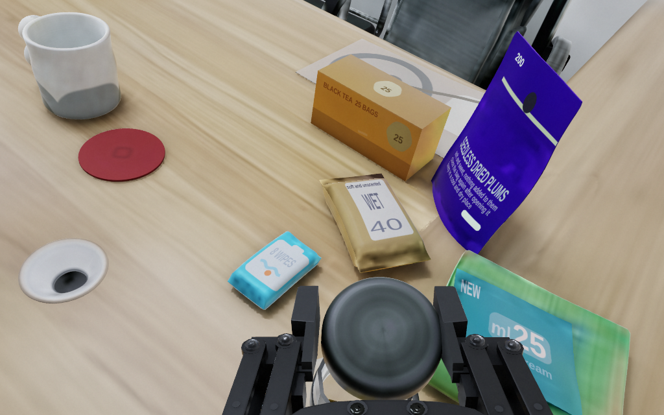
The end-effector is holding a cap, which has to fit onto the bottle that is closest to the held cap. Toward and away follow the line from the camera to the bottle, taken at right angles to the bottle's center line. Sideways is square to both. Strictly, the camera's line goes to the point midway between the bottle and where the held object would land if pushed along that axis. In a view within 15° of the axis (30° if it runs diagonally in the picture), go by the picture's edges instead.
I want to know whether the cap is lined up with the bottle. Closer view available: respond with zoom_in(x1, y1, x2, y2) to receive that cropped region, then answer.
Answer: zoom_in(230, 185, 460, 415)
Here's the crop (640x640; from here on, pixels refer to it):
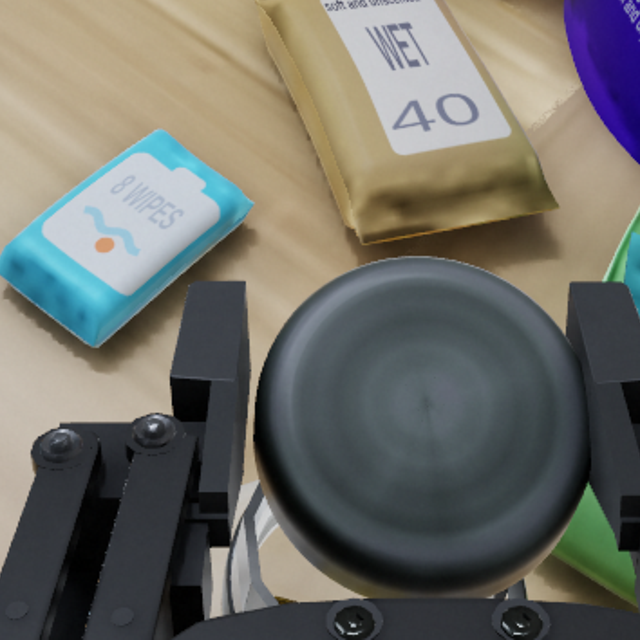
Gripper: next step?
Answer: Tilt the cap's tail end 2 degrees to the right and 15 degrees further from the camera, pivoting on its bottom. Move the cap 7.4 mm nearer to the camera. Then push it straight on.
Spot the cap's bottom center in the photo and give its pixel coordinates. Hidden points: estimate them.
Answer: (418, 437)
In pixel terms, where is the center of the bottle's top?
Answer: (379, 541)
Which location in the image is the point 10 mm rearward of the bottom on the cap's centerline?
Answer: (425, 411)
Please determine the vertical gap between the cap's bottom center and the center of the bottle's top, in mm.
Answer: 14.4
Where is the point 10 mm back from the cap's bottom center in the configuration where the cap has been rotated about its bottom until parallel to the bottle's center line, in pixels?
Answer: (435, 395)
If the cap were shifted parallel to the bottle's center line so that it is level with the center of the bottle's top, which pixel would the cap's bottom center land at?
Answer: (396, 493)
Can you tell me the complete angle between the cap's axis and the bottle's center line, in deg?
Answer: 15
